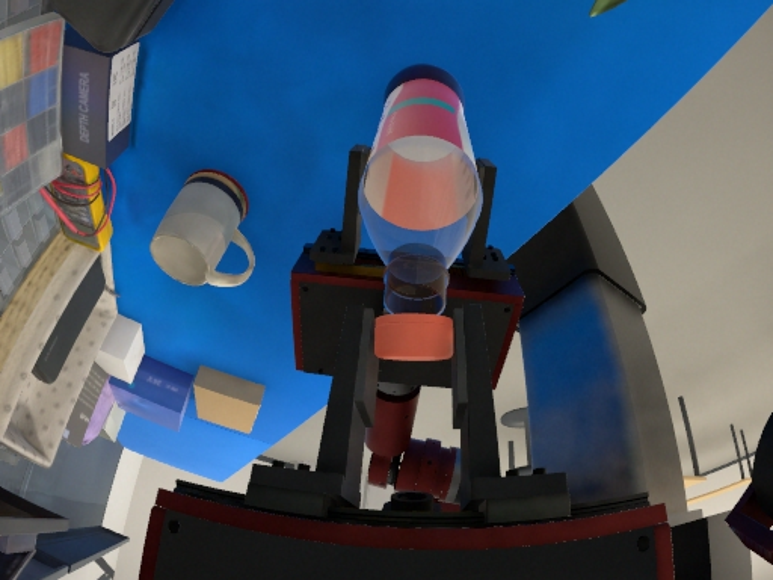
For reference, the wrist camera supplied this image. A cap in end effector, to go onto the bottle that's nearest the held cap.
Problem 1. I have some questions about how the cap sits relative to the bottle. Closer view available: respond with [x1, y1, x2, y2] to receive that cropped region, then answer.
[330, 210, 490, 370]
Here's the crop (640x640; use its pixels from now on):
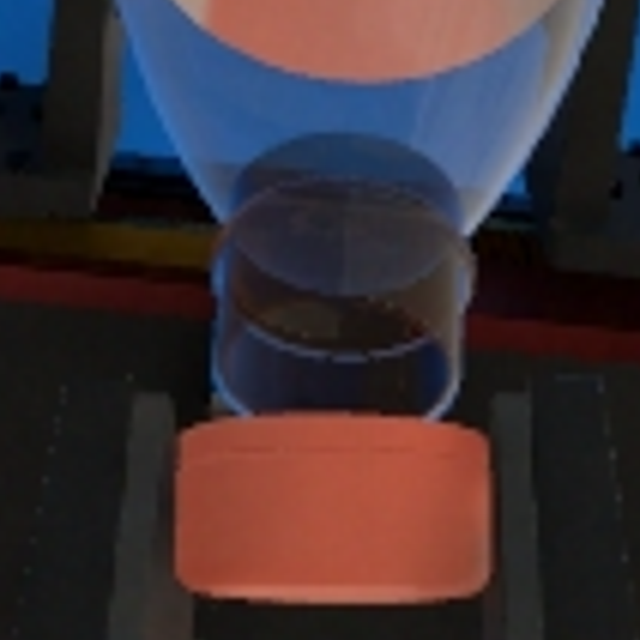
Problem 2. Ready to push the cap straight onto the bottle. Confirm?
No. Tilt the cap's back end 2 degrees to the left and 26 degrees toward the viewer, pivoting on its leading end. Shift the cap 4 mm away from the viewer. Then slide it straight on.
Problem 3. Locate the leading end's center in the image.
(334, 437)
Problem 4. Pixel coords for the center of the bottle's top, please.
(336, 375)
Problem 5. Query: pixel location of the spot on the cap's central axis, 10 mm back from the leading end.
(332, 542)
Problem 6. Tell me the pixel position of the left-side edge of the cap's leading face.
(179, 435)
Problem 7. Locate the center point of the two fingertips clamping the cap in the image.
(335, 473)
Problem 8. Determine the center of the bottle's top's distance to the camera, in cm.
15.7 cm
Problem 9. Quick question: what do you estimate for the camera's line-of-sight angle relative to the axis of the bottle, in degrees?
52 degrees
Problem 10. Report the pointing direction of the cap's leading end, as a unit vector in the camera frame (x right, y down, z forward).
[0.03, -0.97, 0.24]
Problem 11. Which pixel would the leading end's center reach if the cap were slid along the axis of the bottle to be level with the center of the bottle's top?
(338, 349)
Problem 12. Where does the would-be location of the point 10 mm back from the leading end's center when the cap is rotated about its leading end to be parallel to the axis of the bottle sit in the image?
(329, 526)
